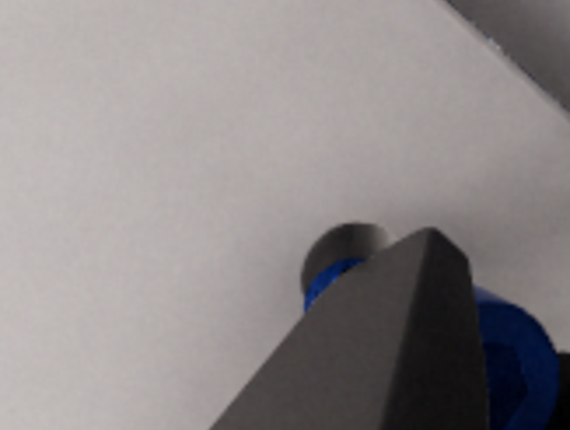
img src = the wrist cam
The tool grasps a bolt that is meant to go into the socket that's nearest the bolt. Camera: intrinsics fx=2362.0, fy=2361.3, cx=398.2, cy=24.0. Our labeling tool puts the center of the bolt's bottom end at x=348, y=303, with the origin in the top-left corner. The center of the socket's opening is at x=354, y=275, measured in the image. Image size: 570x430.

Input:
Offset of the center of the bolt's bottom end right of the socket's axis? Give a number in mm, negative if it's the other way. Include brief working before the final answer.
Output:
Leading end at x=348, y=303, socket at x=354, y=275
Gap along the axis ≈ 2.1 mm
Pushed straight in, it lands at x=340, y=296
Its miss has a component of 14.1 px left
Scale that way ≈ 11.32 px/mm
Offset = 14.1 / 11.32 = 1.2 mm
So: -1.2
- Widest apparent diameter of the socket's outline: 107 px
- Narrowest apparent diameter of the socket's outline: 96 px
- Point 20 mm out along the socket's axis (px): x=436, y=344
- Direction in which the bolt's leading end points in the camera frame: [-0.37, -0.11, 0.92]
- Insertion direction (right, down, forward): [-0.33, -0.17, 0.93]
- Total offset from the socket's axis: 2.2 mm
